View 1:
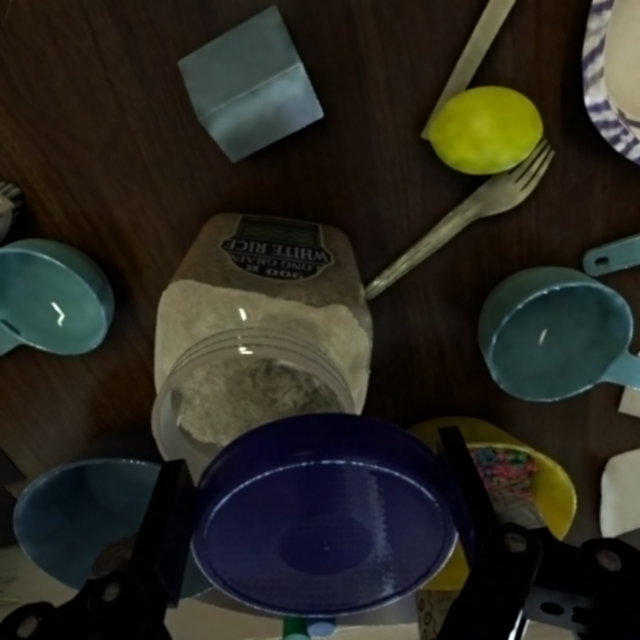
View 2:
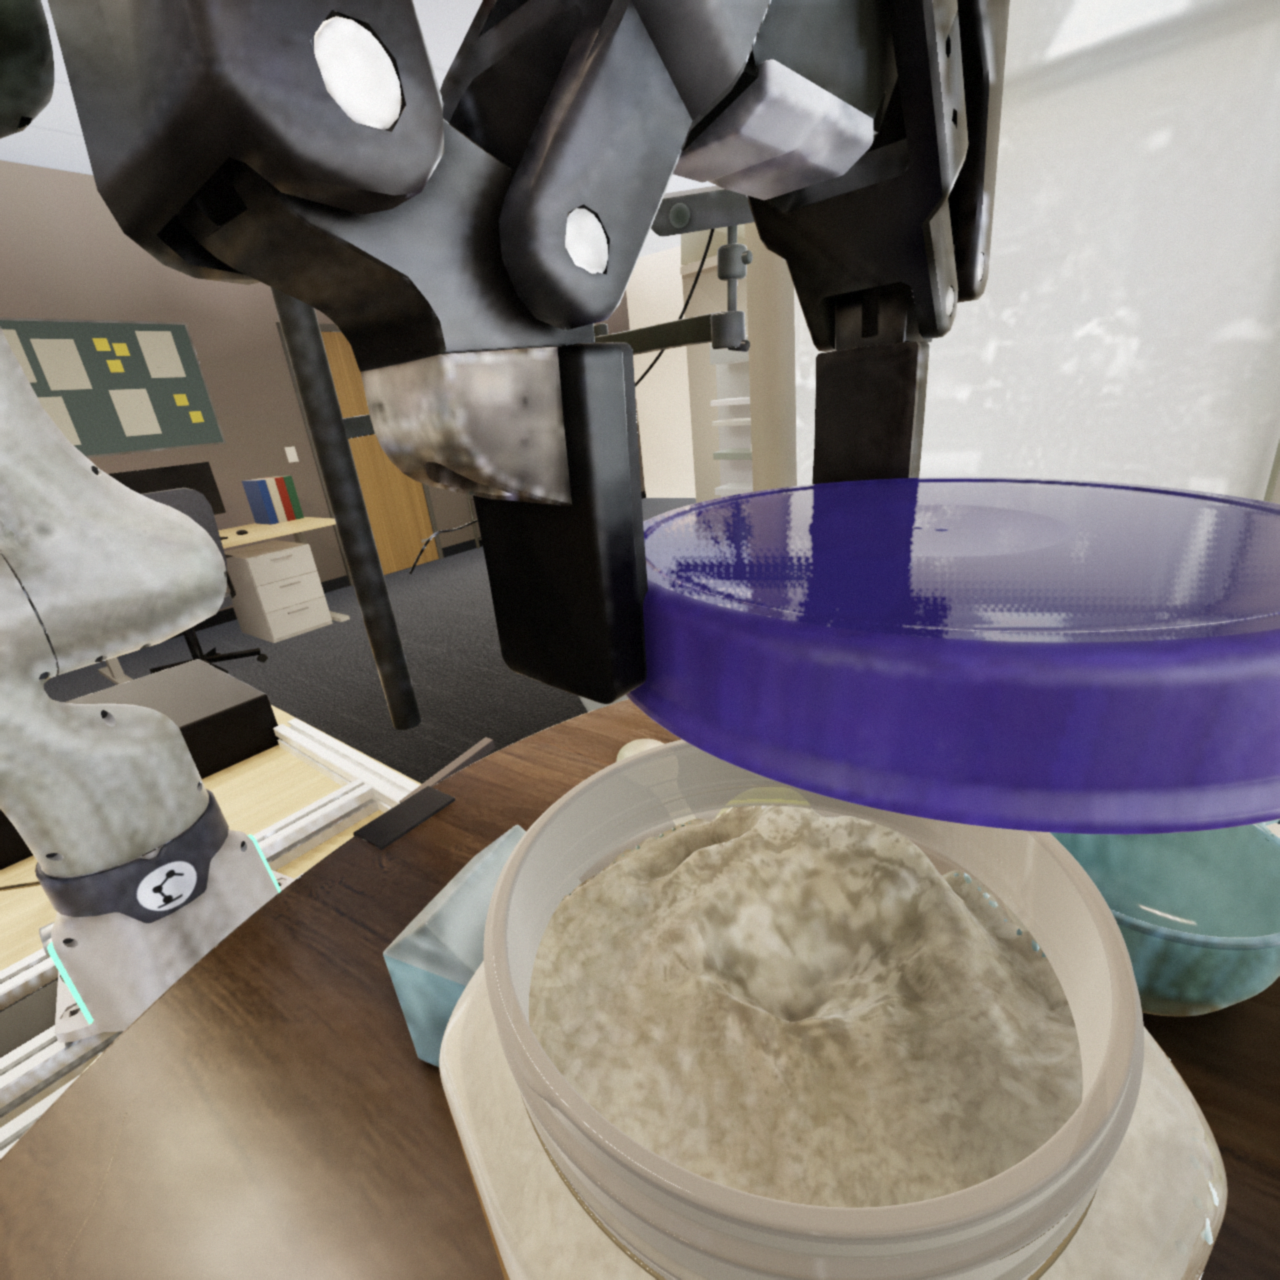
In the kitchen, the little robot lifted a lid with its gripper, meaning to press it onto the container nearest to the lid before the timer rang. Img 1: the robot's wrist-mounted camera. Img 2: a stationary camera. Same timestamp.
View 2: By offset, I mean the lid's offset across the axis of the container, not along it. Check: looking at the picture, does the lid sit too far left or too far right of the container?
Too far right
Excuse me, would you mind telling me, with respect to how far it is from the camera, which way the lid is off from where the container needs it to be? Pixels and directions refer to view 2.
Too far from the camera
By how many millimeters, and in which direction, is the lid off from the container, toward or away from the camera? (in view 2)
20.9 mm away from the camera
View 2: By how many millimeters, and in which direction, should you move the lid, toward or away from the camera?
20.9 mm toward the camera
